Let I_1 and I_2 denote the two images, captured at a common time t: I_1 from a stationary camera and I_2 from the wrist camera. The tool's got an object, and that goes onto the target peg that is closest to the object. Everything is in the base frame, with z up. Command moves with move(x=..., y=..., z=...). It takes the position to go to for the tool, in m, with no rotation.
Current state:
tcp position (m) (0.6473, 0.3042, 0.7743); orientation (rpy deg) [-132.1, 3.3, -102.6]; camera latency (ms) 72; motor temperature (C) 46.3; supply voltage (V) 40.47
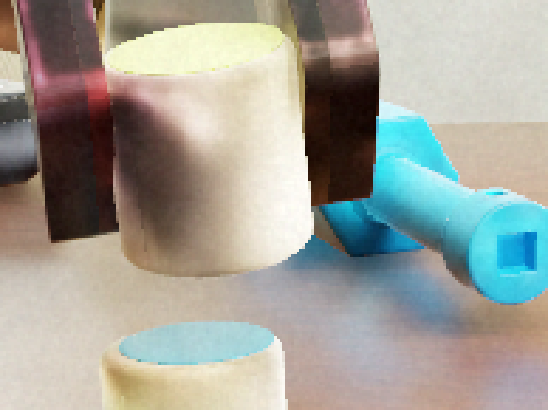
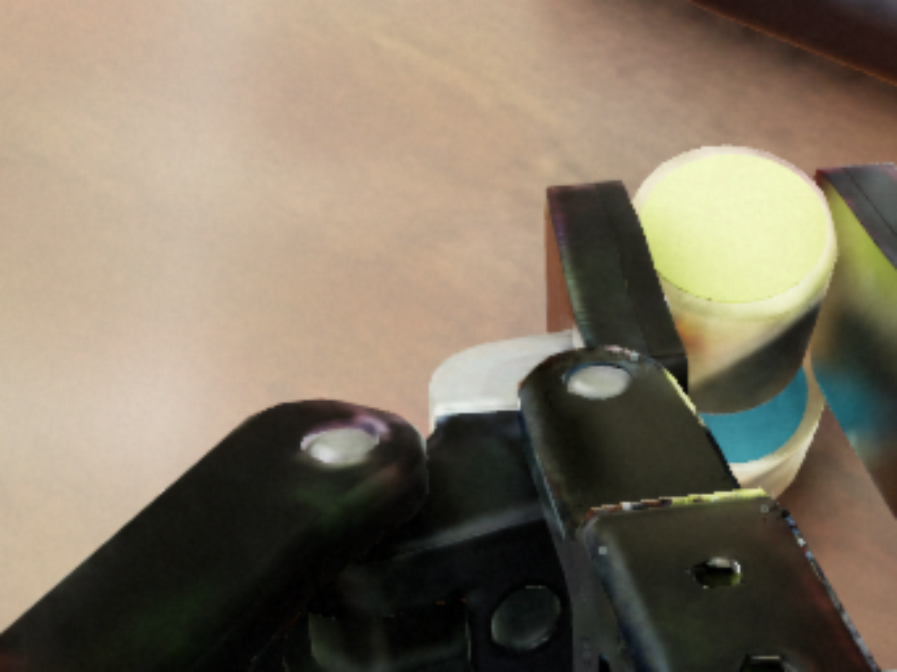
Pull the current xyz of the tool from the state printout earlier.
(0.6473, 0.3042, 0.7743)
